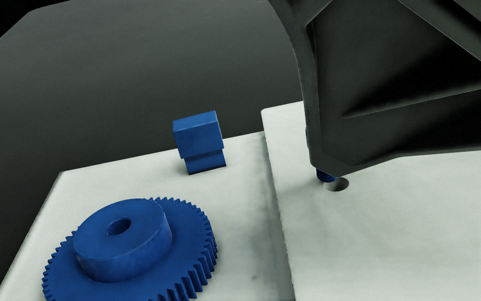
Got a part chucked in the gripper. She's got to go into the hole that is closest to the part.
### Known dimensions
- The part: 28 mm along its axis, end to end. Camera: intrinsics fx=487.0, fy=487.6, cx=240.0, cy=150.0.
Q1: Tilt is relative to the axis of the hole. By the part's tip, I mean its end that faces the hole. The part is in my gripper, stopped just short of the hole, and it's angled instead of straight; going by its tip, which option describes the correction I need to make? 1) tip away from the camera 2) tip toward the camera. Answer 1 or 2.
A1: 2
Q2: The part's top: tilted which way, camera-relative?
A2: Toward the camera.
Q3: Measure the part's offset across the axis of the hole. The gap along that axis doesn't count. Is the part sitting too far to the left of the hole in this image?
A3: Yes
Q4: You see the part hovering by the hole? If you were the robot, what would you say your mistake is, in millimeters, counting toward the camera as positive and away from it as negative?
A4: -3.7 mm
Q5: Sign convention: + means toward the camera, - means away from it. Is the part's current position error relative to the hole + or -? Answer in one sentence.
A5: The error is -.
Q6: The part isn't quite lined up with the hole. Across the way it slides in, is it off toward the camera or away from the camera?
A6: away
